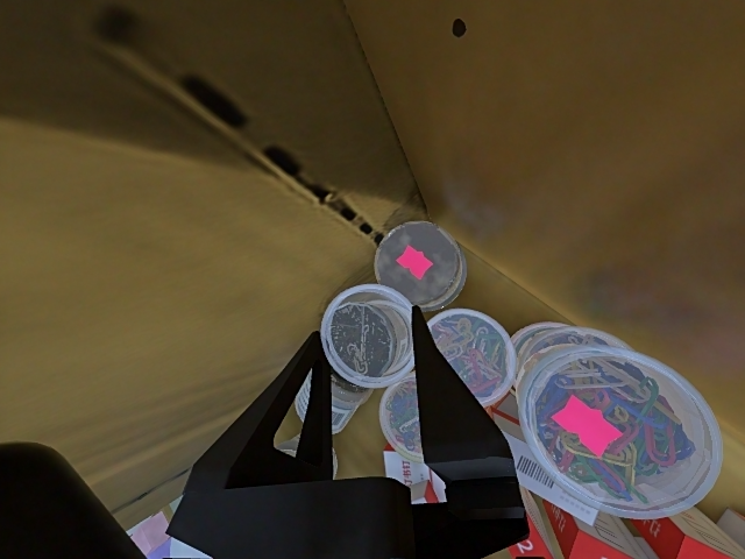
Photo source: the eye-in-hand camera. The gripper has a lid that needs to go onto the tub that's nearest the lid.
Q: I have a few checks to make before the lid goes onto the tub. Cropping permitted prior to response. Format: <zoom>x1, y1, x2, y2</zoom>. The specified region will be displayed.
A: <zoom>260, 200, 490, 430</zoom>
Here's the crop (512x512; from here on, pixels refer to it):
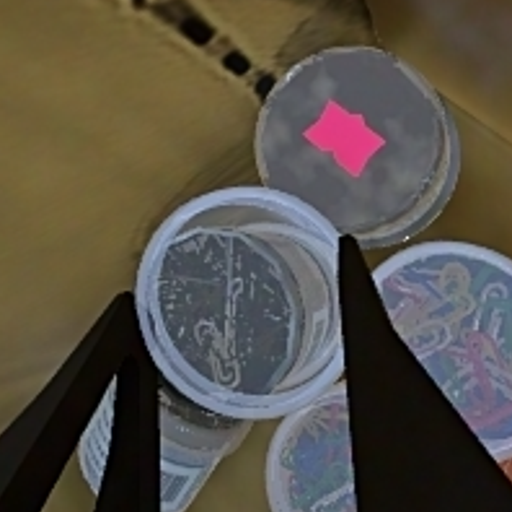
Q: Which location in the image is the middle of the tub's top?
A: (208, 318)
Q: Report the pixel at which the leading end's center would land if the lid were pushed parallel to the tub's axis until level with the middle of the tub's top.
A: (260, 294)
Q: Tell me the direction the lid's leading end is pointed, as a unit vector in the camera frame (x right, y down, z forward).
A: [0.26, -0.06, 0.96]
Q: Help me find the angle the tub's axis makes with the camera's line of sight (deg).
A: 24
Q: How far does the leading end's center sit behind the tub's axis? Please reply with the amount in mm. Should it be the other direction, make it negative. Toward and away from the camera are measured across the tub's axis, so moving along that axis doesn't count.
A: -15.9
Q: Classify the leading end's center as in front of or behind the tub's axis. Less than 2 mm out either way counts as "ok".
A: In front
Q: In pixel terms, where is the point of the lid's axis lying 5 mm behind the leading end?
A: (245, 302)
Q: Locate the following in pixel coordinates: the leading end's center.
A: (250, 297)
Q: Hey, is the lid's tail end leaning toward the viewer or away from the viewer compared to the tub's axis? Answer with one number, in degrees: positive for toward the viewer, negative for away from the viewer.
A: +1
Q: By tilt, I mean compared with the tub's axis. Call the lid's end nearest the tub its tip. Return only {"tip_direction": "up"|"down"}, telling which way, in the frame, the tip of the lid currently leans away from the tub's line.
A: {"tip_direction": "up"}
